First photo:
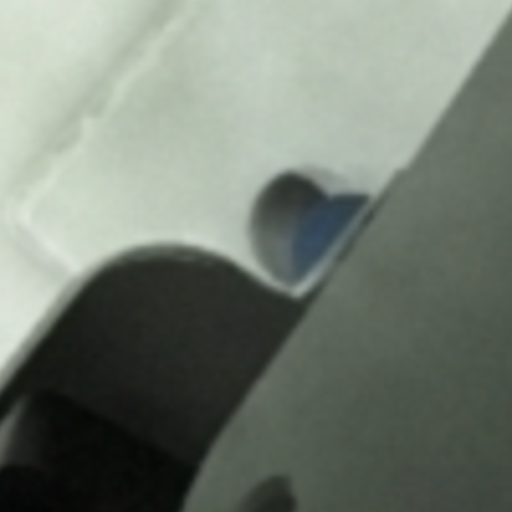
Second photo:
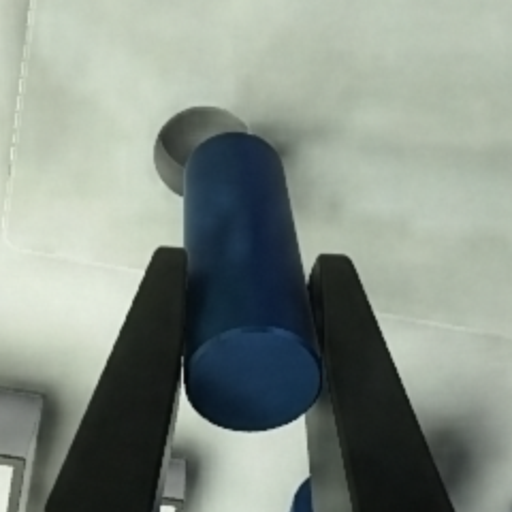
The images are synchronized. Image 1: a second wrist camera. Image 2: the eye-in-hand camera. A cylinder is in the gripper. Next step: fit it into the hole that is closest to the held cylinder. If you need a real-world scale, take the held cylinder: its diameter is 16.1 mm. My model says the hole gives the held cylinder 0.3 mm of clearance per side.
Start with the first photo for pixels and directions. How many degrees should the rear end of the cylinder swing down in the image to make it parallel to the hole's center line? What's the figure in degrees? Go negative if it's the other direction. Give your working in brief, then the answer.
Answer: Leading end at [350, 252]
10 mm back along its center line: [373, 262]
If it were straight, that would be at [376, 252]
The difference has a component of 9.9 px down in the image
At about 7.95 px/mm, that's 9.9 / 7.95 = 1.2 mm
Its rear end leans asin(1.2 / 10) = 7° that way, so its leading end points up in the image
Final answer: -7
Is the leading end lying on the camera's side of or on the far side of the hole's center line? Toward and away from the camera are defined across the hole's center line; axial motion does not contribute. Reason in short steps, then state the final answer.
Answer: The first photo: leading end at [350, 252], hole at [311, 229]
The second photo: leading end at [233, 175], hole at [205, 155]
Let g be the gap along the axis, d the offset away from the first photo's camera, and s the offset downward in the first photo
s ≈ 3.2 mm
In the first photo it looks 5.0 mm out along the axis: 0.3 g + 0.95 d - 0.02 s = 5.0
In the second photo it looks 3.2 mm out along the axis: 0.35 g - 0.44 d + 0.83 s = 3.2
Solving: g = 5.9 mm, d = 3.5 mm
Final answer: Far side
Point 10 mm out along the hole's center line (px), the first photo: [334, 228]
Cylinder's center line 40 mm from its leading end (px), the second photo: [249, 333]
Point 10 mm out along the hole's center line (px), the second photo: [205, 177]
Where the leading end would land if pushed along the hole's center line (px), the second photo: [232, 162]
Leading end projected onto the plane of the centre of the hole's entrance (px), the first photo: [336, 252]
